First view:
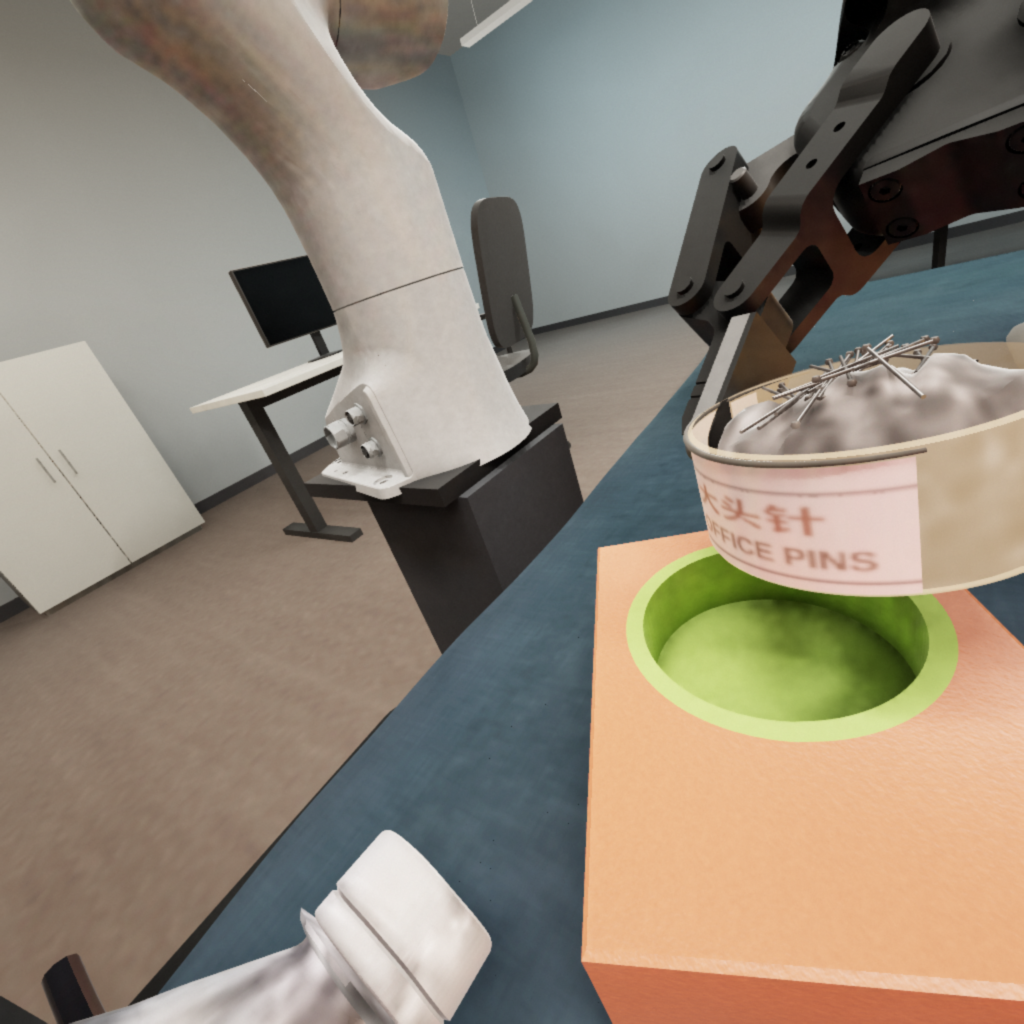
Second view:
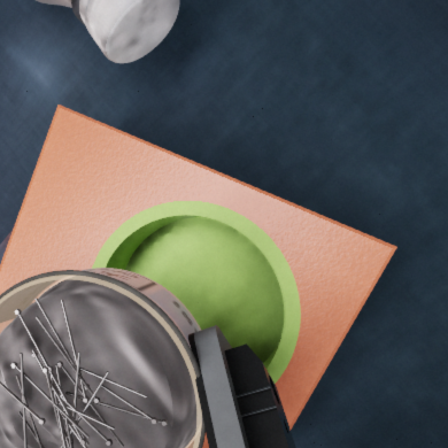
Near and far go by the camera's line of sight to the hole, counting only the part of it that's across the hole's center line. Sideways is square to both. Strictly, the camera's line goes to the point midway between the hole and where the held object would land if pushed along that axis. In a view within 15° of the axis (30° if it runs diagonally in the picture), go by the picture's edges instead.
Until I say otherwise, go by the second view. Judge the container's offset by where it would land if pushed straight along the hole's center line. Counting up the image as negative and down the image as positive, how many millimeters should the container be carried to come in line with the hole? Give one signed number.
-13 mm
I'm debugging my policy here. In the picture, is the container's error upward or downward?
Downward
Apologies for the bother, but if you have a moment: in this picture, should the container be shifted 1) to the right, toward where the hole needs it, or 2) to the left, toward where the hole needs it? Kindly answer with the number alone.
1
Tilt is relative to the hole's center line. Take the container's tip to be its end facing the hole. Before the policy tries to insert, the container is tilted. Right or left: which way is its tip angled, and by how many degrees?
Left, 6 degrees
